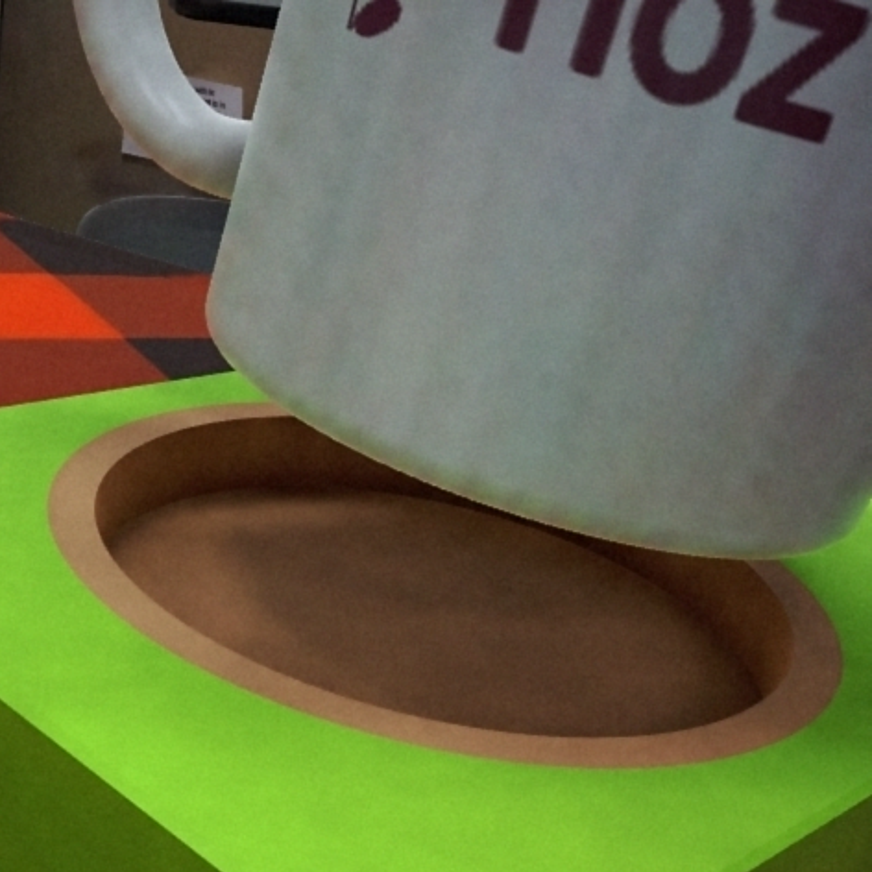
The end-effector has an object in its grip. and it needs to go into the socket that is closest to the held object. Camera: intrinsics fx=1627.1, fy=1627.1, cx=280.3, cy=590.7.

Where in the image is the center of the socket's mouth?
(442, 548)
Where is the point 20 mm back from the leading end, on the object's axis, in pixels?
(575, 261)
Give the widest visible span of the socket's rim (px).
713
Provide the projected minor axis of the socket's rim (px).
284
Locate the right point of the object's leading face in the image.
(843, 518)
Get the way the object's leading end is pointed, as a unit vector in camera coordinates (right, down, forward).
[-0.26, 0.88, 0.40]
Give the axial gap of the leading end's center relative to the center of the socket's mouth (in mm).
14.7
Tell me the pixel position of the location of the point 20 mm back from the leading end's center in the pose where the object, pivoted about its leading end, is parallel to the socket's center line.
(560, 259)
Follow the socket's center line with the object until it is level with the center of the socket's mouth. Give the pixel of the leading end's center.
(496, 523)
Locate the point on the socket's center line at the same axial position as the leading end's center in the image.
(467, 436)
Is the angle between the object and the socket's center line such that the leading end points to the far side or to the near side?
Near side
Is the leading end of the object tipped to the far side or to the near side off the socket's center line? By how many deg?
3 deg to the near side
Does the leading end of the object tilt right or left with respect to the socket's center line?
Left
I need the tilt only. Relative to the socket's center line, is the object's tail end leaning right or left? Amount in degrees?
5 deg right
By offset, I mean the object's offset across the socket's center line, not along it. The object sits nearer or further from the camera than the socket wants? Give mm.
Further, 11.7 mm.
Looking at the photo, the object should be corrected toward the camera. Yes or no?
Yes
